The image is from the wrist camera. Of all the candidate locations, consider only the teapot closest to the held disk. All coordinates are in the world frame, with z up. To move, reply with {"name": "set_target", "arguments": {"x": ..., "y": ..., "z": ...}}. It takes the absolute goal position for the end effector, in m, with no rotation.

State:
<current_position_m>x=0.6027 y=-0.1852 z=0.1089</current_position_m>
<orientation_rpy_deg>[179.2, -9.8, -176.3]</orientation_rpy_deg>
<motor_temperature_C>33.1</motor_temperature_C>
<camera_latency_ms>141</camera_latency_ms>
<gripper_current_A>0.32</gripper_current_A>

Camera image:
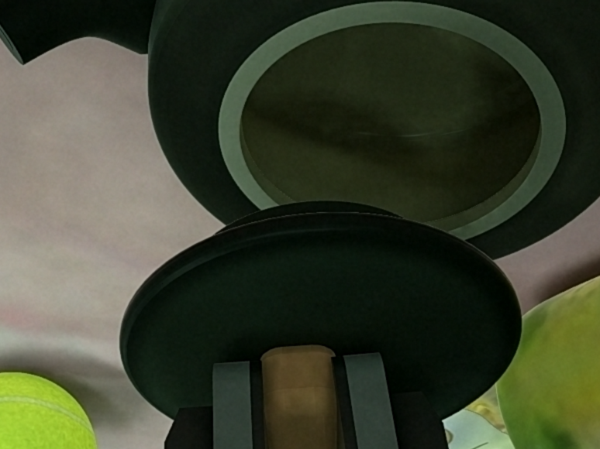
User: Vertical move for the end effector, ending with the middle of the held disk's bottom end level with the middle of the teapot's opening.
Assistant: {"name": "set_target", "arguments": {"x": 0.6027, "y": -0.1852, "z": 0.0817}}
